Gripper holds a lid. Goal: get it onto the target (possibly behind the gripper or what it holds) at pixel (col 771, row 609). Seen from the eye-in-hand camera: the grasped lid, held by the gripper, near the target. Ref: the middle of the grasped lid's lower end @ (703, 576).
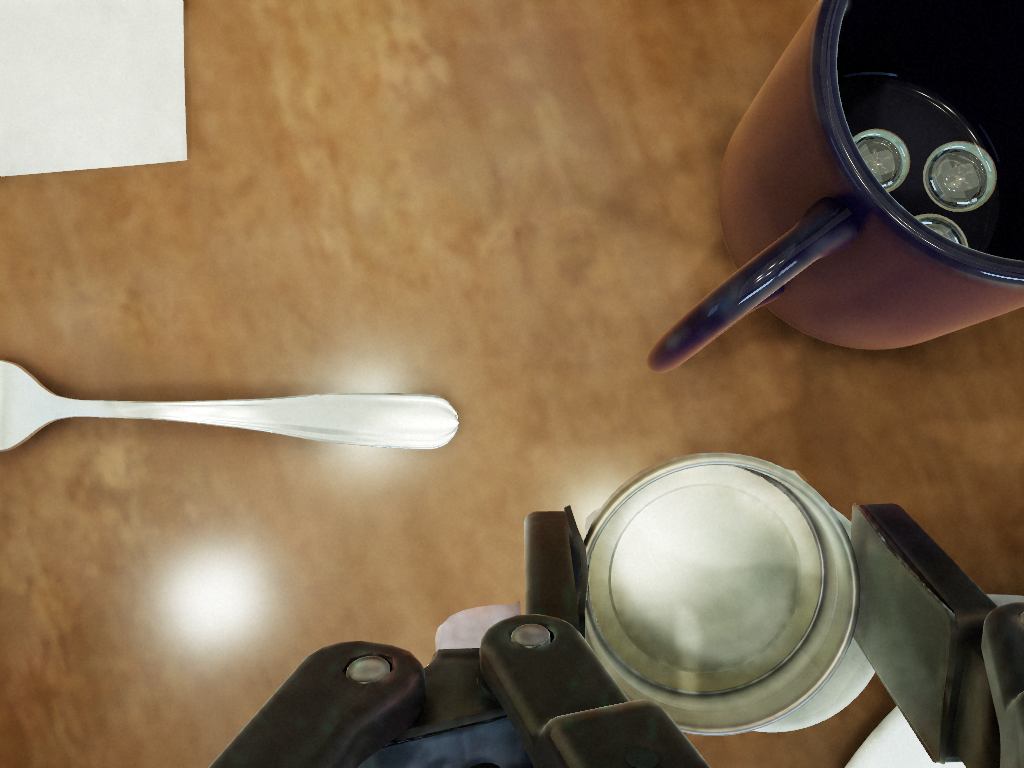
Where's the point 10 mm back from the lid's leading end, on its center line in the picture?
(715, 594)
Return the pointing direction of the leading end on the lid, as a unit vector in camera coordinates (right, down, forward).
[-0.01, -0.10, 0.99]
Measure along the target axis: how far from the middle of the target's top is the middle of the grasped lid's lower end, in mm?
Can't tell exactly from nearly end-on: probably 0 to 13 mm. A side view would settle it.
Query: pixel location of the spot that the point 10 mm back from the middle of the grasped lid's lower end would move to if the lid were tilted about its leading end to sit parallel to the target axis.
(715, 581)
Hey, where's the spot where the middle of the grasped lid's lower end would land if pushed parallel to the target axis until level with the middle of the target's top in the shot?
(696, 573)
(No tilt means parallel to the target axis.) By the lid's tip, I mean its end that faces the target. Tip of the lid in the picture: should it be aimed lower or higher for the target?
lower
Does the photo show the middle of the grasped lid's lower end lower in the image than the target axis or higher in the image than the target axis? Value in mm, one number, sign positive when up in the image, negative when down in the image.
6.0
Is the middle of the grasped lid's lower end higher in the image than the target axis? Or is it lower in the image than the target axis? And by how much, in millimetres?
Higher, 6.0 mm
